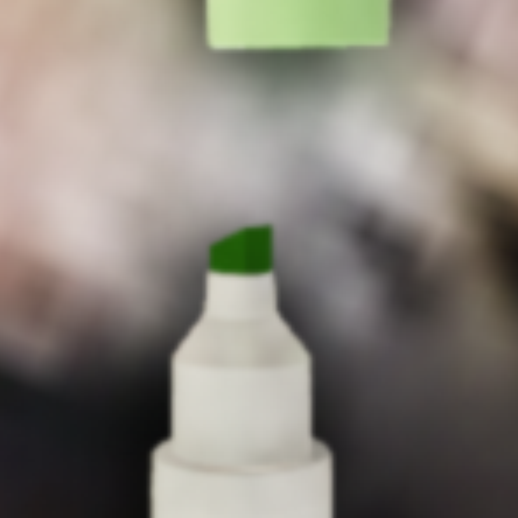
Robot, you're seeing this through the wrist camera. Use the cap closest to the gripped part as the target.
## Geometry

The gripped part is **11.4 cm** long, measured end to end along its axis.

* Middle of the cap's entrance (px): (298, 46)
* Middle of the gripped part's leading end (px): (244, 224)
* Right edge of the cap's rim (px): (368, 45)
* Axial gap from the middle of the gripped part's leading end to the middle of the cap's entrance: 16.3 mm
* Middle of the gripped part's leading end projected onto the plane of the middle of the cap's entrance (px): (242, 47)
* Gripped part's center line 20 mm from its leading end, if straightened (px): (248, 435)
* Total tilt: 1°
